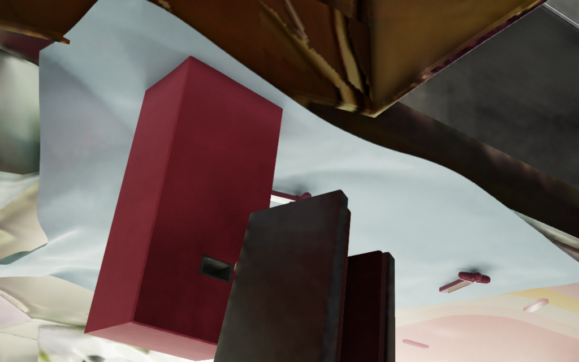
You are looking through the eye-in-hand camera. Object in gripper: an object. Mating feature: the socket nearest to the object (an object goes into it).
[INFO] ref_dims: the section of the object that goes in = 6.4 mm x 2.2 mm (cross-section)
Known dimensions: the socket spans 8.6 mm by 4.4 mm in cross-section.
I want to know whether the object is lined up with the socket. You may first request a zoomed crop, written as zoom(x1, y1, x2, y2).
zoom(180, 220, 280, 320)
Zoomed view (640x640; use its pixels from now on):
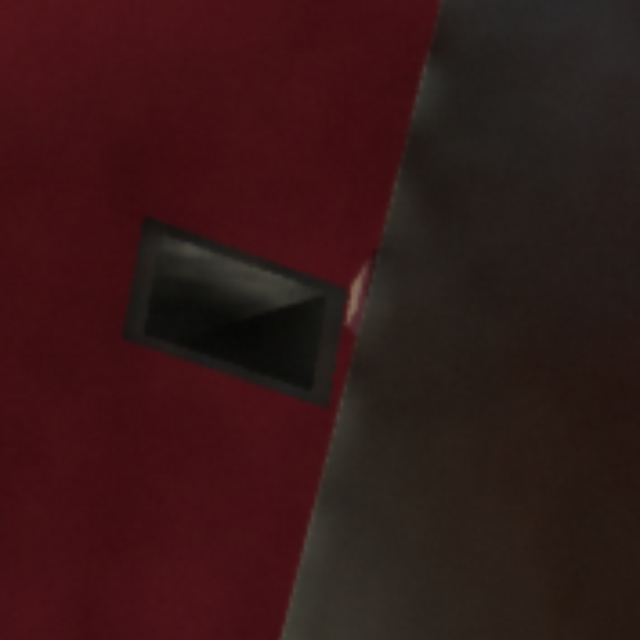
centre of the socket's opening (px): (237, 313)
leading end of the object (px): (371, 326)
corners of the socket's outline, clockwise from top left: (161, 233), (327, 293), (311, 391), (143, 333)
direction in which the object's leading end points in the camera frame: [-0.86, 0.28, 0.42]
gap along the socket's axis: 8.7 mm
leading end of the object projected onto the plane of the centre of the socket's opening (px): (249, 361)
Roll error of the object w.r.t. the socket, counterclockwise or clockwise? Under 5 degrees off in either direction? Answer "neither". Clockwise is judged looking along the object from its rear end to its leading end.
clockwise
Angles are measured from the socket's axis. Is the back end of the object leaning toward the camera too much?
No
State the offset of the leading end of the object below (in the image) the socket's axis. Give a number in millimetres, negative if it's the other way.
2.1
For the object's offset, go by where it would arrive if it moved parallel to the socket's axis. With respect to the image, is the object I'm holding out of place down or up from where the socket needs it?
down
